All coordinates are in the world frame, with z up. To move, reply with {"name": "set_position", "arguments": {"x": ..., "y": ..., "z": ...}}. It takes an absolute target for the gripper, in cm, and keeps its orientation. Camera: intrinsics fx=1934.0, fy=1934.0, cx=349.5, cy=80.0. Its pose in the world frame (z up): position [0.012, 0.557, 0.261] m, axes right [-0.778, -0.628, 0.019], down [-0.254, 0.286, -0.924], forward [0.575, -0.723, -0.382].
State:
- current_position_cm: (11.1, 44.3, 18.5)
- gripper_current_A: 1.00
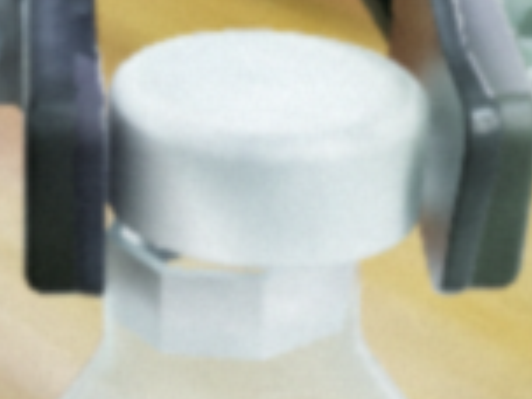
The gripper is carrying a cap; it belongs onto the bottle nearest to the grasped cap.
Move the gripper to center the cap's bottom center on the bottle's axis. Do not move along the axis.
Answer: {"name": "set_position", "arguments": {"x": 11.5, "y": 44.3, "z": 18.5}}
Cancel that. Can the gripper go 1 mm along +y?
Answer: {"name": "set_position", "arguments": {"x": 11.1, "y": 44.4, "z": 18.5}}
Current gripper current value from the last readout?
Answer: 1.00 A
